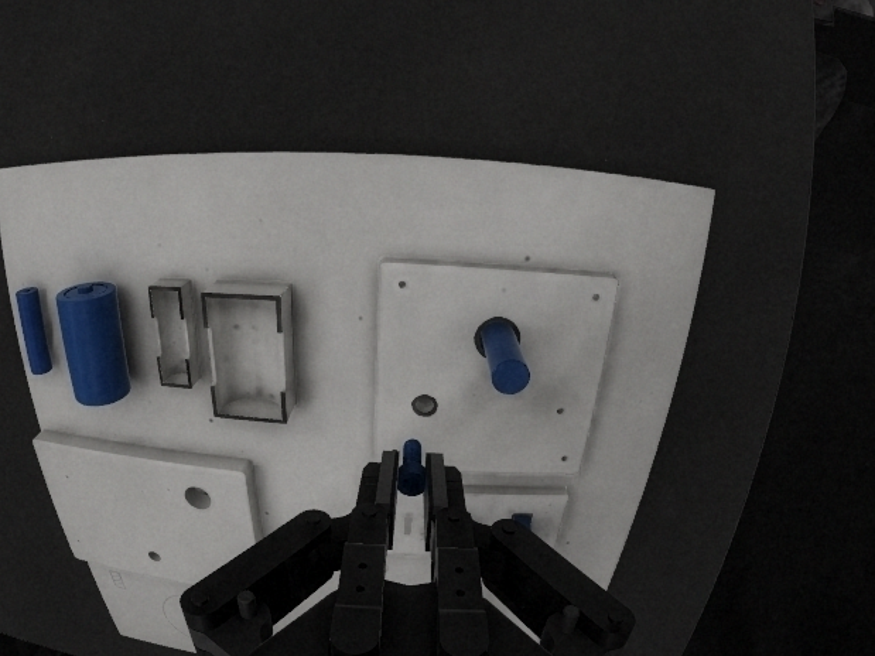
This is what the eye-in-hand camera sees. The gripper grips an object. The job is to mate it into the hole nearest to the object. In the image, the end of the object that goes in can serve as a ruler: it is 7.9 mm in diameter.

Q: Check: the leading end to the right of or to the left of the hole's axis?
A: left

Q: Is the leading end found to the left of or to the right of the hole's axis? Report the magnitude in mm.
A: 5 mm left

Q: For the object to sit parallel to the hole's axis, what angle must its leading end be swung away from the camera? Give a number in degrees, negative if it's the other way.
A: -0.1

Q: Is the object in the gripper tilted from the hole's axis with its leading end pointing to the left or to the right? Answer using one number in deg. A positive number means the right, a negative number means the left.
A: -0.9

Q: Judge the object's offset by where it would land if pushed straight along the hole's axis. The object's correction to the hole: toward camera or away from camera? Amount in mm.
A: Toward camera, 2 mm.

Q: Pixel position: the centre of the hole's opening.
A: [424, 405]

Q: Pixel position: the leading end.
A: [412, 446]

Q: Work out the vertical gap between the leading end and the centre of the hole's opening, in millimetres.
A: 34

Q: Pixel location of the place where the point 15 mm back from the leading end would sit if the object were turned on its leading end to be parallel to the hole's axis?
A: [411, 466]

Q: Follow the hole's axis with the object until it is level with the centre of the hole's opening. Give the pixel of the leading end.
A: [414, 408]
